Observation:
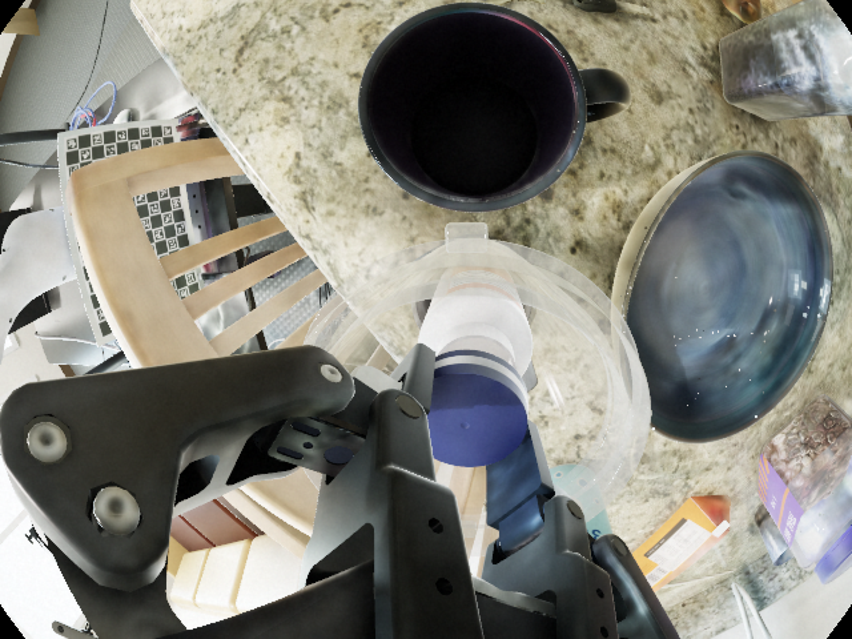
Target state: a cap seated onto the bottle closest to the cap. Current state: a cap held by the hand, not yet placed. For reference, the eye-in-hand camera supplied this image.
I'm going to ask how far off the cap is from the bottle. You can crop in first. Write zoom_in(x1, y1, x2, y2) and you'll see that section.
zoom_in(360, 310, 530, 480)
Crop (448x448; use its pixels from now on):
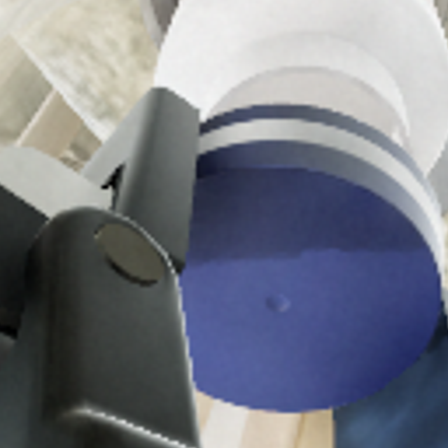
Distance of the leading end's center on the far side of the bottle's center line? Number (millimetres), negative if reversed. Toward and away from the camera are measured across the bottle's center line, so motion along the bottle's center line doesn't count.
1.5
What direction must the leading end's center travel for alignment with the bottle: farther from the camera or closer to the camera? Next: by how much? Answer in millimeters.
Closer, 1.5 mm
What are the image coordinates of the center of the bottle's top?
(303, 165)
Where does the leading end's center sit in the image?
(286, 236)
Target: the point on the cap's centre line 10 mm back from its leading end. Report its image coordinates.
(280, 285)
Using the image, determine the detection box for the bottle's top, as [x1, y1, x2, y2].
[193, 65, 412, 255]
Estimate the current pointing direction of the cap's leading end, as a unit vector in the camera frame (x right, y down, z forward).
[0.18, -0.40, 0.90]
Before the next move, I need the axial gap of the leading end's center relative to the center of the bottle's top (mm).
16.1 mm
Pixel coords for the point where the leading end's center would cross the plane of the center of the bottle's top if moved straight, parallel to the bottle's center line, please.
(290, 174)
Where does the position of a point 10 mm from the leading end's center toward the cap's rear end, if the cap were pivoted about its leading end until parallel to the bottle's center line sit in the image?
(283, 283)
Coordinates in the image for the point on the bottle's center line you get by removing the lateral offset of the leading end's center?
(300, 228)
